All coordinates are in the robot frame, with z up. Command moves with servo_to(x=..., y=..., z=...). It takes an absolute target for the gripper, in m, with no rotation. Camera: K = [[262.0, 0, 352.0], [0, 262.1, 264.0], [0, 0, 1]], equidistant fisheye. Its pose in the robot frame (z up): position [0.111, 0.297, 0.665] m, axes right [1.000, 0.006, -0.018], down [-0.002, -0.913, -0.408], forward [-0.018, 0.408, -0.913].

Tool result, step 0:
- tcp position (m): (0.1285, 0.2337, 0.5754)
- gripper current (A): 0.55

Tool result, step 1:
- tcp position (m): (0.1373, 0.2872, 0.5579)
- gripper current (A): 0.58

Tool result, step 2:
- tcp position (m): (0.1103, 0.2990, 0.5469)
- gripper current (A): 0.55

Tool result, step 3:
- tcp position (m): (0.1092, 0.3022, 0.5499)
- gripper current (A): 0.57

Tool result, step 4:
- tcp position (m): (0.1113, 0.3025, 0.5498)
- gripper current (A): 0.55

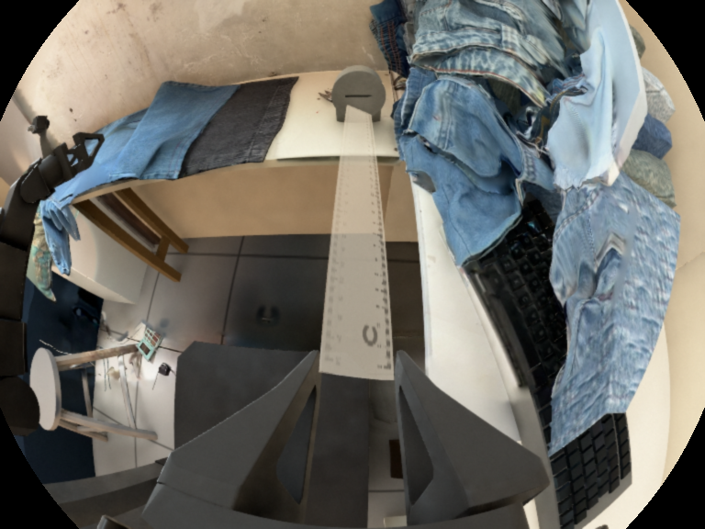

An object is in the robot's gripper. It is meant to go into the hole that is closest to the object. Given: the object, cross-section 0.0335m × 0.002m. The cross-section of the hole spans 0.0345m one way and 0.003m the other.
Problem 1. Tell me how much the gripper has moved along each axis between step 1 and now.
(-0.0260, 0.0153, -0.0081)

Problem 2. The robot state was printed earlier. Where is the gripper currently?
(0.1113, 0.3025, 0.5498)
